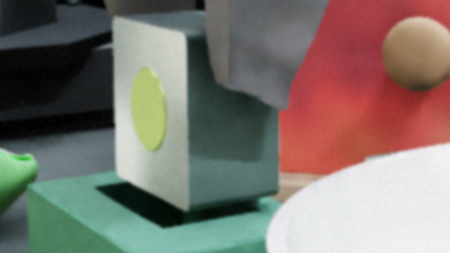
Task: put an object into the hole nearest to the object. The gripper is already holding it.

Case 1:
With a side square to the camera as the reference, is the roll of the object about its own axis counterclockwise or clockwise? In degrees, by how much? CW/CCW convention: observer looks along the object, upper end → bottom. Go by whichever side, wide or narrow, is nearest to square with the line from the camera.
26.3 deg counterclockwise
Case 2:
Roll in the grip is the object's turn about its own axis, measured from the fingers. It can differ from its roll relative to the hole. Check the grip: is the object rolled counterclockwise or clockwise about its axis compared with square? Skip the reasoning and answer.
counterclockwise
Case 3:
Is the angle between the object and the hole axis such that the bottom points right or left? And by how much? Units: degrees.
0.2 deg right
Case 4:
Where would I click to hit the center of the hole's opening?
(173, 198)
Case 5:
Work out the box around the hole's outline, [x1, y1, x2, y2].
[90, 172, 262, 229]
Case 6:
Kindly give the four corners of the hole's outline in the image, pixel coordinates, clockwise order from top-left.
(90, 187), (184, 172), (262, 210), (161, 229)
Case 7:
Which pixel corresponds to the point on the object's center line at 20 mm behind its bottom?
(193, 97)
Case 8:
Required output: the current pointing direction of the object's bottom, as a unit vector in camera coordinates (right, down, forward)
[0.00, 0.99, 0.11]
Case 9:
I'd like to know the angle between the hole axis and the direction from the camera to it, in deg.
74.5
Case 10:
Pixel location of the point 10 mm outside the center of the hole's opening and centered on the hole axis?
(173, 154)
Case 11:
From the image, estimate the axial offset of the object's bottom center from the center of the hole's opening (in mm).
2.7
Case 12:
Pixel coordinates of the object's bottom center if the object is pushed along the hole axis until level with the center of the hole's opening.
(195, 197)
